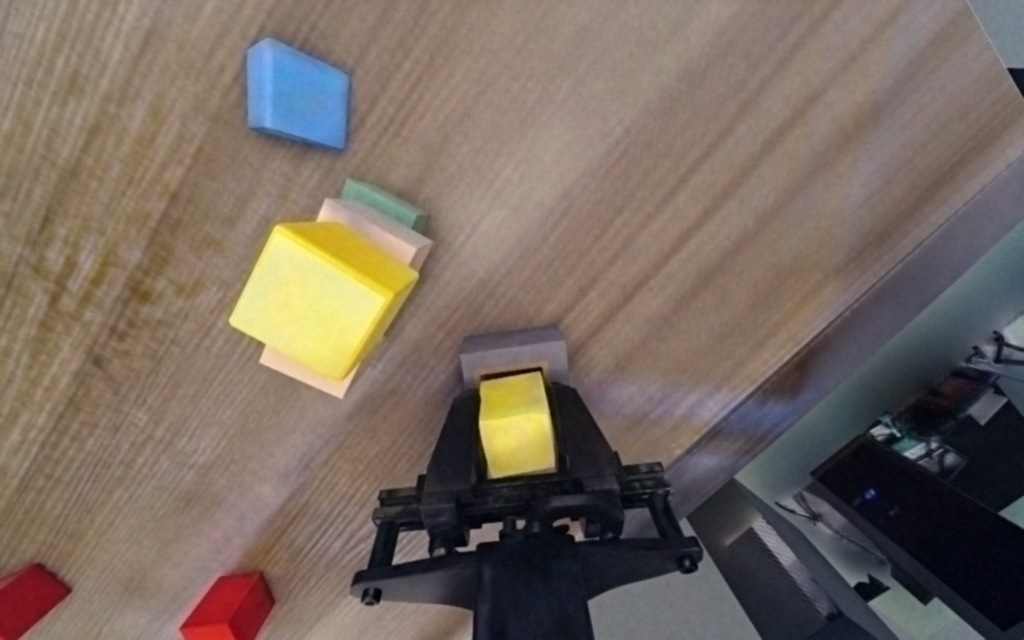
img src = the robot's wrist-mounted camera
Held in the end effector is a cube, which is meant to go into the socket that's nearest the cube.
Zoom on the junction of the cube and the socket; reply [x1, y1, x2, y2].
[450, 320, 580, 450]
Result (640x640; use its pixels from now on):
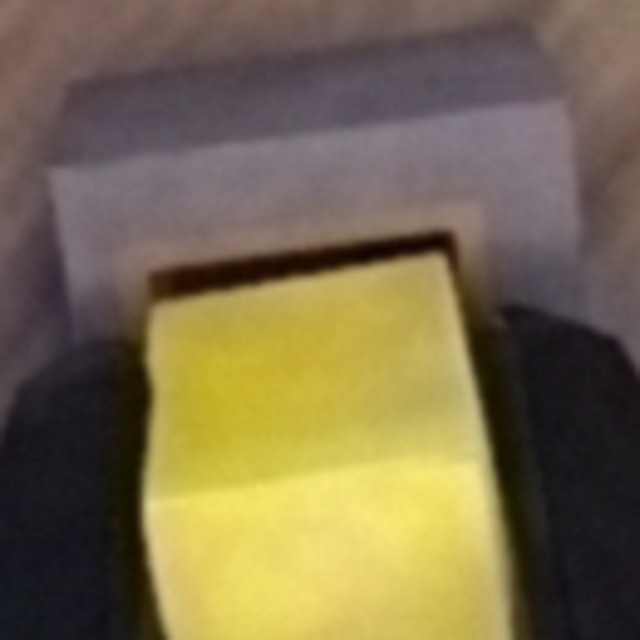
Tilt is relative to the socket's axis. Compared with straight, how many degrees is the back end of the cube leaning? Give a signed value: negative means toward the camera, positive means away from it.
+4°
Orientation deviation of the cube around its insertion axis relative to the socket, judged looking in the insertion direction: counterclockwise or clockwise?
counterclockwise
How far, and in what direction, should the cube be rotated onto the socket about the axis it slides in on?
3 degrees clockwise
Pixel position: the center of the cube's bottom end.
[323, 398]
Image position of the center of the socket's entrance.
[320, 385]
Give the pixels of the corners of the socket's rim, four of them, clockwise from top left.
[146, 271], [454, 229], [484, 494], [193, 534]
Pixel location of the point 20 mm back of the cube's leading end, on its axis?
[334, 533]
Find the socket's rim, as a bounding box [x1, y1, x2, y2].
[146, 229, 484, 534]
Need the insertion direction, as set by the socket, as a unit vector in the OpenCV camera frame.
[-0.04, -0.30, 0.95]
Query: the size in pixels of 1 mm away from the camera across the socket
8.9
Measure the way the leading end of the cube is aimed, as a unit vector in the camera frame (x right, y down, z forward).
[-0.04, -0.37, 0.93]
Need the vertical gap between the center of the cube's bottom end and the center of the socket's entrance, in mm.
1
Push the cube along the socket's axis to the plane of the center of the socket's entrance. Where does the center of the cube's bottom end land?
[322, 391]
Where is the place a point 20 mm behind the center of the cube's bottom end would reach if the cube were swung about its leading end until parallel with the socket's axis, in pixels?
[335, 520]
